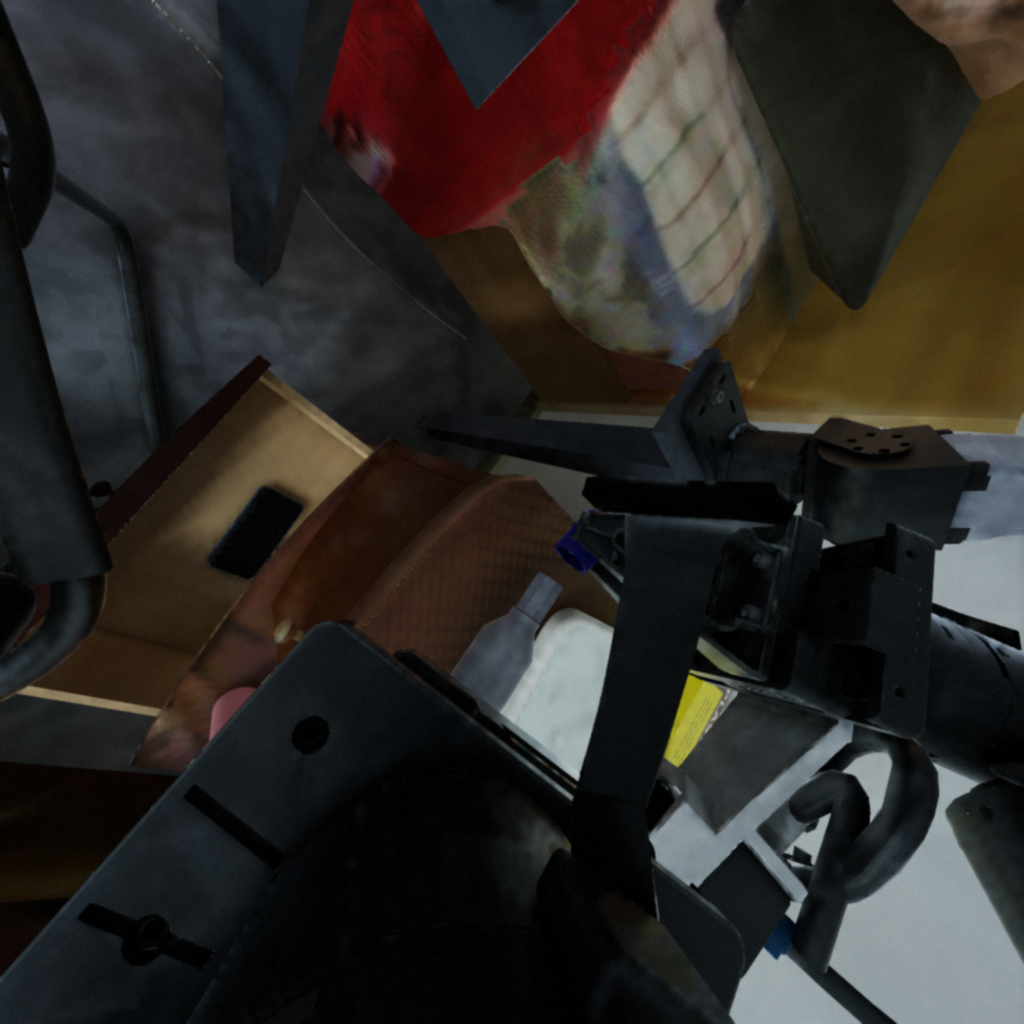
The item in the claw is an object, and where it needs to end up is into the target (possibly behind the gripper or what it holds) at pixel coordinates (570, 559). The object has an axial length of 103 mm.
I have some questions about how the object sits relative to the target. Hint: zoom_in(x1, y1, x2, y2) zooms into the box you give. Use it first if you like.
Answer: zoom_in(450, 530, 630, 710)
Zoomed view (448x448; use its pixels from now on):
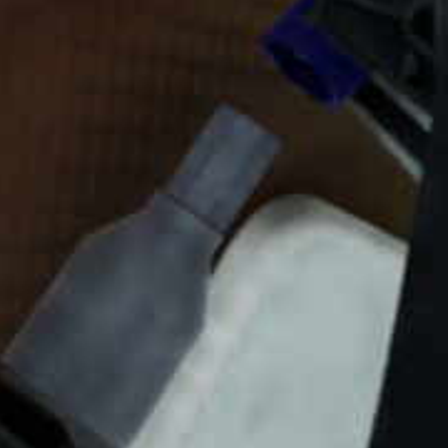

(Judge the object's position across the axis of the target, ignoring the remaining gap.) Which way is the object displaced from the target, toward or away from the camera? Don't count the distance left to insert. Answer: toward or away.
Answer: away

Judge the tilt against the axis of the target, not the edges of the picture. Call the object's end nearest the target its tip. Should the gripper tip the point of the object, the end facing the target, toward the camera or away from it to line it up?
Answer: Away from it

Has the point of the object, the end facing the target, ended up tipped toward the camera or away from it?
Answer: Toward the camera

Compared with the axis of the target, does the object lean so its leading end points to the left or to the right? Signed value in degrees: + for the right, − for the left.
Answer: -9

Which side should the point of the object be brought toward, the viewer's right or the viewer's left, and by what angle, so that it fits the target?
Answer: The viewer's right, 9°
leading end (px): (250,125)
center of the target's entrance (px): (300,72)
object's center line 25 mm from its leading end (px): (172,244)
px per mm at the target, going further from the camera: 1.5
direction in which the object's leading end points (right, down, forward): [0.57, -0.79, 0.23]

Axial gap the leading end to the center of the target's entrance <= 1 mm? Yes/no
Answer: no
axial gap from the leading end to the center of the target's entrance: 10.9 mm
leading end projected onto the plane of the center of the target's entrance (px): (289,83)
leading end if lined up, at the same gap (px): (258,117)
